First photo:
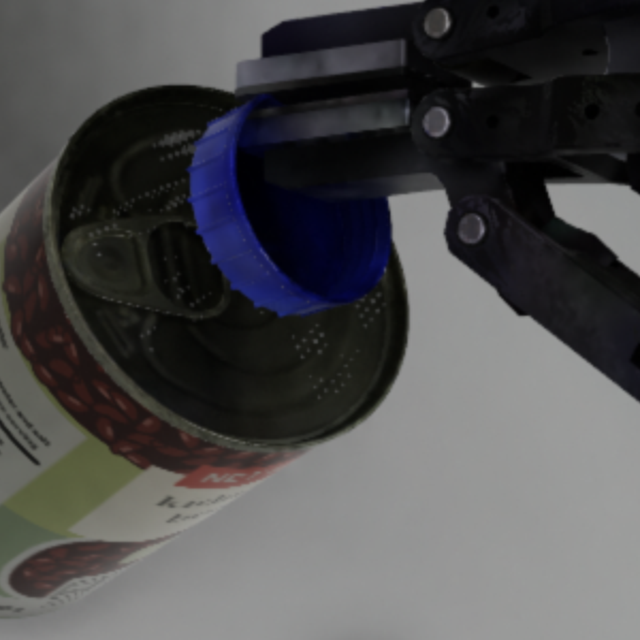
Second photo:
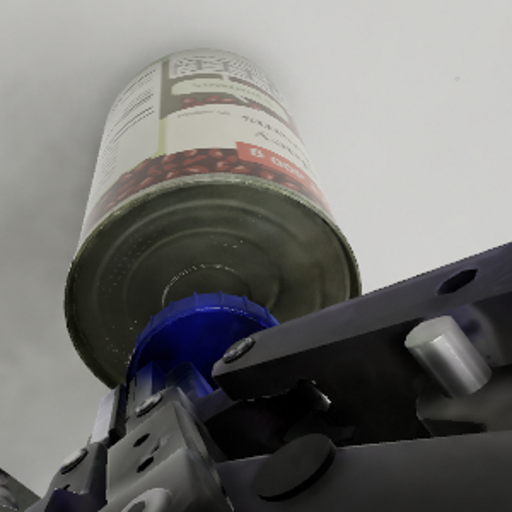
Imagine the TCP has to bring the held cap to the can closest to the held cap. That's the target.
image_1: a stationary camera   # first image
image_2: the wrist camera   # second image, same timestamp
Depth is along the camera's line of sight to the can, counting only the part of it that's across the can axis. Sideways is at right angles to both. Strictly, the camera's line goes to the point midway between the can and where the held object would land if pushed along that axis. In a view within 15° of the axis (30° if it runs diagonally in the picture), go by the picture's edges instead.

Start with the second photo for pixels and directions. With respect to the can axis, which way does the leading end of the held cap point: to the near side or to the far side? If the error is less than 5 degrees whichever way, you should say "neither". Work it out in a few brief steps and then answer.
Leading end at (211, 366)
10 mm back along its center line: (213, 385)
If it were straight, that would be at (213, 394)
The difference has a component of 8.0 px to the near side
At about 3.22 px/mm, that's 8.0 / 3.22 = 2.5 mm
Its tail end leans asin(2.5 / 10) = 14° that way, so its leading end points to the far side
Answer: far side
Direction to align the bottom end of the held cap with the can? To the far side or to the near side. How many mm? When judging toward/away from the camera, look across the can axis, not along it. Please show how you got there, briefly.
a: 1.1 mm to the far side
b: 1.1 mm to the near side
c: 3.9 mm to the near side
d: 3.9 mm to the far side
The second photo: leading end at (211, 366), can at (208, 315)
The first photo: leading end at (268, 214), can at (243, 261)
Let g be the gap along the axis, d the offset away from the second photo's camera, and s the offset to the right in the second photo
s ≈ -0.2 mm
In the second photo it looks 12.2 mm out along the axis: 0.59 g + 0.81 d = 12.2
In the first photo it looks 9.0 mm out along the axis: 0.65 g - 0.29 d - 0.7 s = 9.0
Solving: g = 15.4 mm, d = 3.9 mm
Answer: c
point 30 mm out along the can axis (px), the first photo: (330, 191)
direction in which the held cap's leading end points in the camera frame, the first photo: [-0.84, 0.24, 0.48]
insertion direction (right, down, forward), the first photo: [-0.69, 0.37, 0.62]
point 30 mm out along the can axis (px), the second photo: (214, 396)
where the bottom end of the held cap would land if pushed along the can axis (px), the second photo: (208, 327)
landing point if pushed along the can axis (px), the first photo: (225, 250)
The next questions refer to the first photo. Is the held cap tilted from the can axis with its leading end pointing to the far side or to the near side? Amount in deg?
near side, 6 degrees
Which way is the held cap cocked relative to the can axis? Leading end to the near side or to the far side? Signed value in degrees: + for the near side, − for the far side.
+6
